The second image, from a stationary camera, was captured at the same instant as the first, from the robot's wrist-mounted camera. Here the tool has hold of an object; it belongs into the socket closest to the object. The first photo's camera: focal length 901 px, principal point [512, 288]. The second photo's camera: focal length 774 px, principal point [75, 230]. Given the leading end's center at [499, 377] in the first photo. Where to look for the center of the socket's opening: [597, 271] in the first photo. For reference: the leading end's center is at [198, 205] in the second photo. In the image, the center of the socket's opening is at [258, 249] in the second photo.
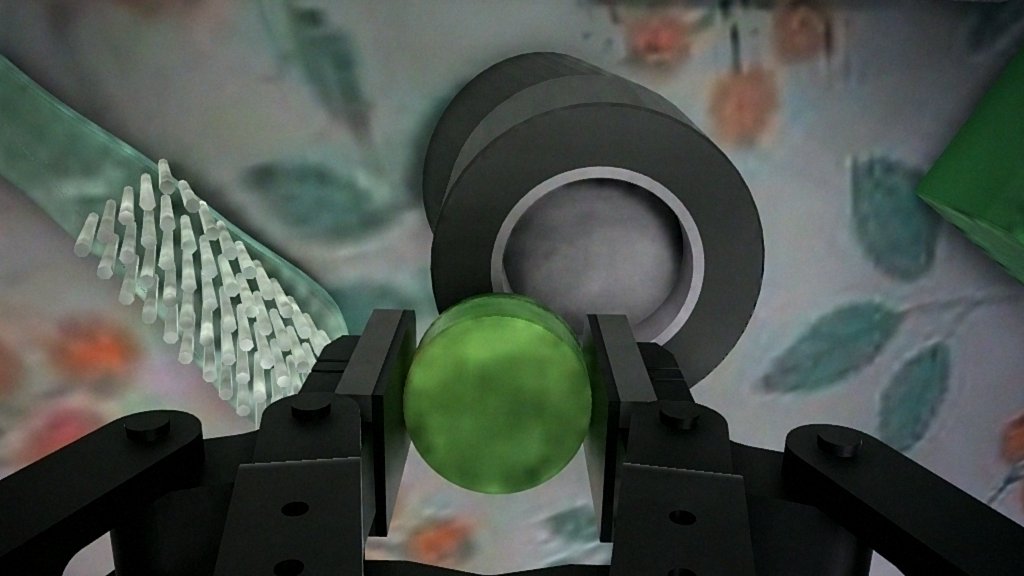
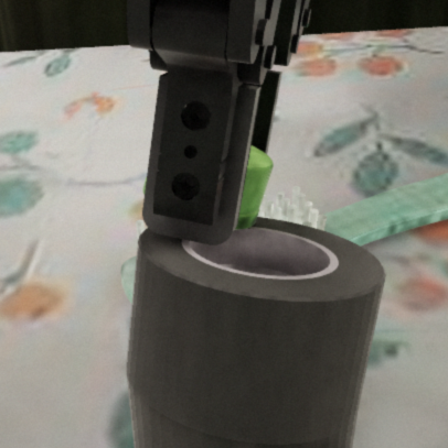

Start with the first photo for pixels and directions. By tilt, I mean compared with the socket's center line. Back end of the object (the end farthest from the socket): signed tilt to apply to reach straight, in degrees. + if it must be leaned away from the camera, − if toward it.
10.2°
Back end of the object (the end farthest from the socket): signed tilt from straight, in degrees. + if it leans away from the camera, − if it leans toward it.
-10.2°
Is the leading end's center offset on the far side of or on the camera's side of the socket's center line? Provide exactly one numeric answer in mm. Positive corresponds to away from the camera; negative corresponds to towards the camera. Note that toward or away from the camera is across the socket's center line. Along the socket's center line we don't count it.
+17
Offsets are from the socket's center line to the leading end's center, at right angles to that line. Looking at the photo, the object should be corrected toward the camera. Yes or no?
Yes
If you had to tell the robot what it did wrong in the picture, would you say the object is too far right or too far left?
I'd say it's too far left.
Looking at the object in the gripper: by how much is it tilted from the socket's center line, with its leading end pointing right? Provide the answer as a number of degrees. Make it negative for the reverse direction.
-0.8
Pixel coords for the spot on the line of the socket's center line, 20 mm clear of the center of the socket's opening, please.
[608, 315]
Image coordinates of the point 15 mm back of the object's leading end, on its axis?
[497, 404]
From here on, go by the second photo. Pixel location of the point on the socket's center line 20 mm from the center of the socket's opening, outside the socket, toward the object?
[270, 168]
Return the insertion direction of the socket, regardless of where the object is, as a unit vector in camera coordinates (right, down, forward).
[-0.06, 0.95, 0.32]
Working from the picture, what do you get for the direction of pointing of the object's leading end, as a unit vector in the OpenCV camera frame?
[-0.23, 0.90, 0.37]
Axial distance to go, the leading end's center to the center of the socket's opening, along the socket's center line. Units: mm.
4 mm
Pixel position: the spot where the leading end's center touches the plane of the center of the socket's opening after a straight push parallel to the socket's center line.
[196, 218]
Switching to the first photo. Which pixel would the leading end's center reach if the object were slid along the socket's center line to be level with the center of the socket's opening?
[500, 368]
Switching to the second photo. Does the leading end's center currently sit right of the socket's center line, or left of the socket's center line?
Left
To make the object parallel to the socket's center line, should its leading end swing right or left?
Right
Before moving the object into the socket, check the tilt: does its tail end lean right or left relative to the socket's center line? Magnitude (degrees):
Right, 10.2 degrees
